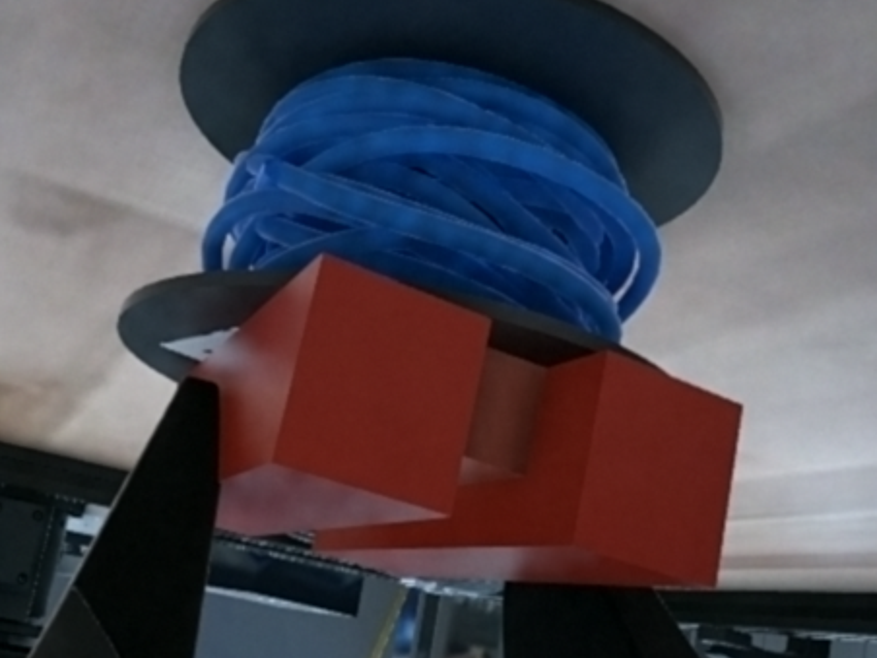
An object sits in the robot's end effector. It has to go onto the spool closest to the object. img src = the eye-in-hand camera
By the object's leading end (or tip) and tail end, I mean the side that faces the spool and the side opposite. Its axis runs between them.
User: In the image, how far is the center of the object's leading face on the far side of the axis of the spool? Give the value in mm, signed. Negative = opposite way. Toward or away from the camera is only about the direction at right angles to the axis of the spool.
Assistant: -9

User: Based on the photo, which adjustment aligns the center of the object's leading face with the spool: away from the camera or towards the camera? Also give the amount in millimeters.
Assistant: 9 mm away

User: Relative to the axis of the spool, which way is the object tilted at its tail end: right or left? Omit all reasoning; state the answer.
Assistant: Left

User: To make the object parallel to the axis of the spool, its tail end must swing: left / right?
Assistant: Right

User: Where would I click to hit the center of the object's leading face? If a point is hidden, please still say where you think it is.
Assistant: (409, 391)

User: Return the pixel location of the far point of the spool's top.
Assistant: (389, 450)

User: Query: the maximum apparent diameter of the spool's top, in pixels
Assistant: 580

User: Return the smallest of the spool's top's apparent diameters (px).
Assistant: 148

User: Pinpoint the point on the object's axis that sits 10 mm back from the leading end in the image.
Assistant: (391, 473)

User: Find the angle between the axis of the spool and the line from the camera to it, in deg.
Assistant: 76

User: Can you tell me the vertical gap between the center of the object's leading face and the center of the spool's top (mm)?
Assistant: 2

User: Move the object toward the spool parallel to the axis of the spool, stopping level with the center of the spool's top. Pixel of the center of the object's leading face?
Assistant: (411, 379)

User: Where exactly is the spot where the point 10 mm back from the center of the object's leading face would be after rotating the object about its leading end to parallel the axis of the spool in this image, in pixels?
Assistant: (395, 474)
